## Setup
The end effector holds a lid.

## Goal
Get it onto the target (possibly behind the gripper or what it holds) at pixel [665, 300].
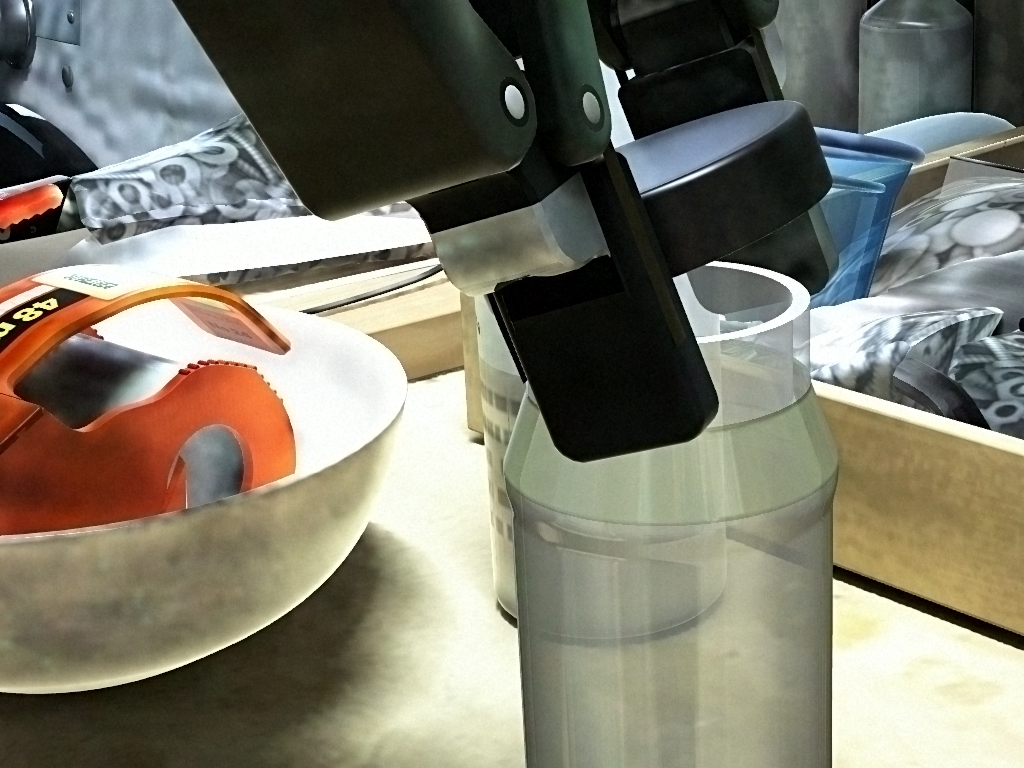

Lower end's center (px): [659, 244]
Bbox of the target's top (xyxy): [522, 259, 809, 345]
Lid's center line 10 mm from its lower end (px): [633, 177]
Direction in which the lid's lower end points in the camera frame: [0.36, 0.91, 0.22]
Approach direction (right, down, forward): [0.05, 0.94, 0.33]
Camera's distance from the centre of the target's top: 29.7 cm
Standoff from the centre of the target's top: 9.3 mm
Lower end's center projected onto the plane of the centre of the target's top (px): [661, 309]
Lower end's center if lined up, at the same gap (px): [663, 235]
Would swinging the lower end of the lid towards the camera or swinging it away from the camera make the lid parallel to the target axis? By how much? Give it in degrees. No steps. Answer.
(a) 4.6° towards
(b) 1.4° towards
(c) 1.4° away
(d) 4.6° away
d
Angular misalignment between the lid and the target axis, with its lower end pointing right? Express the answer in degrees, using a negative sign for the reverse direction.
+18.9
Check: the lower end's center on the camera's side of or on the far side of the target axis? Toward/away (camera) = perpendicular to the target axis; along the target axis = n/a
Camera's side
